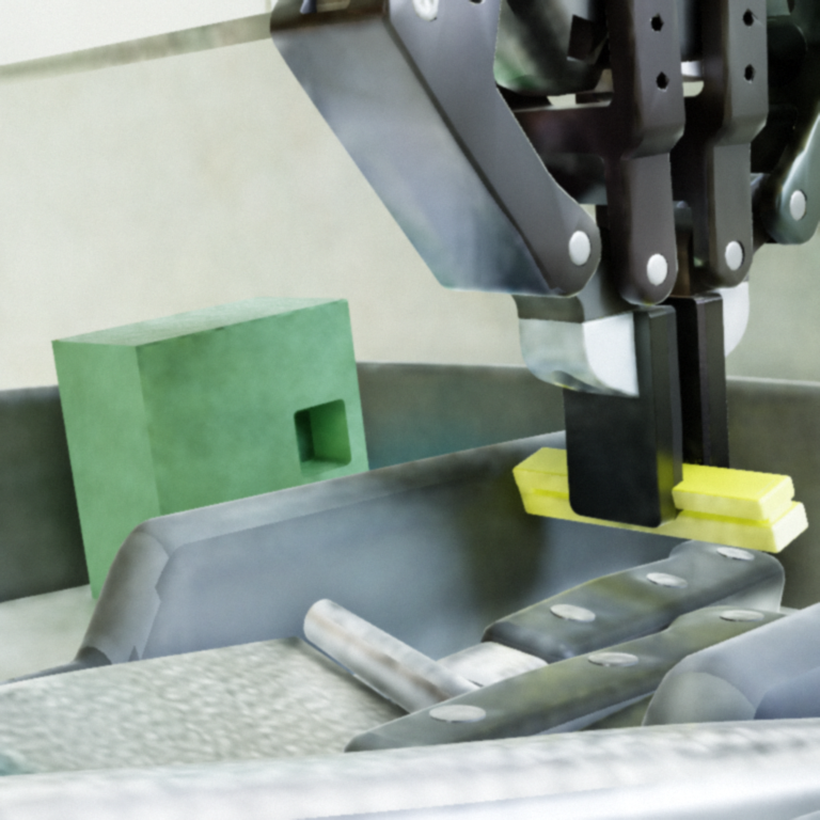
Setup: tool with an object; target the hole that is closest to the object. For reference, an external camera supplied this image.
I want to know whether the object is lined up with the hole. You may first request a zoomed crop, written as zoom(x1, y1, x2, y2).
zoom(160, 260, 610, 710)
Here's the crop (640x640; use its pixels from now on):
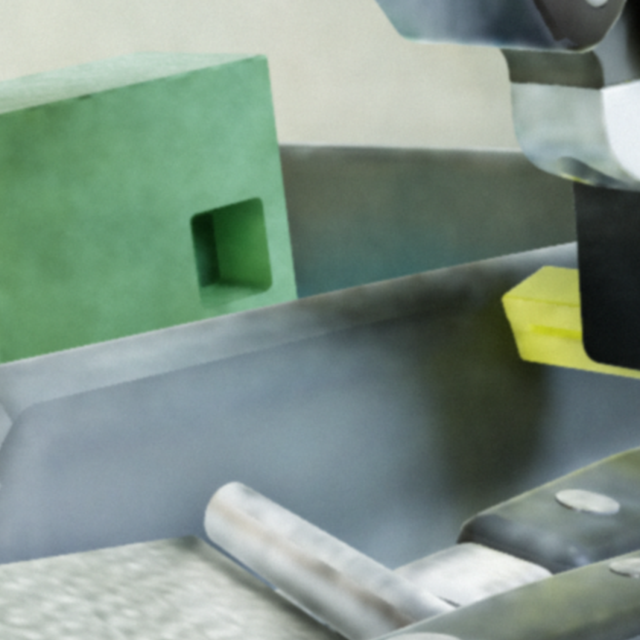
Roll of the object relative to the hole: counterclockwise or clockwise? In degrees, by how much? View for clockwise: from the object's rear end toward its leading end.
14° counterclockwise
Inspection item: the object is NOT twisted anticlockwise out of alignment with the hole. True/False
False
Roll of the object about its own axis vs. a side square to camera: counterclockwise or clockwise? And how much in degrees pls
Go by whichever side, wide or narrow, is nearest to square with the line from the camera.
34° counterclockwise
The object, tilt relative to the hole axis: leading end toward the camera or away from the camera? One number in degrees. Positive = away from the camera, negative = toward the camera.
0
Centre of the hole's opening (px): (232, 253)
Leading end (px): (531, 312)
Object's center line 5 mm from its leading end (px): (558, 316)
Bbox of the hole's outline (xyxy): [189, 195, 273, 311]
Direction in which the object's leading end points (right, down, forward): [-0.67, -0.07, 0.74]
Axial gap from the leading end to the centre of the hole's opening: 62.9 mm
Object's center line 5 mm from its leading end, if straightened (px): (558, 316)
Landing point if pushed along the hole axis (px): (231, 273)
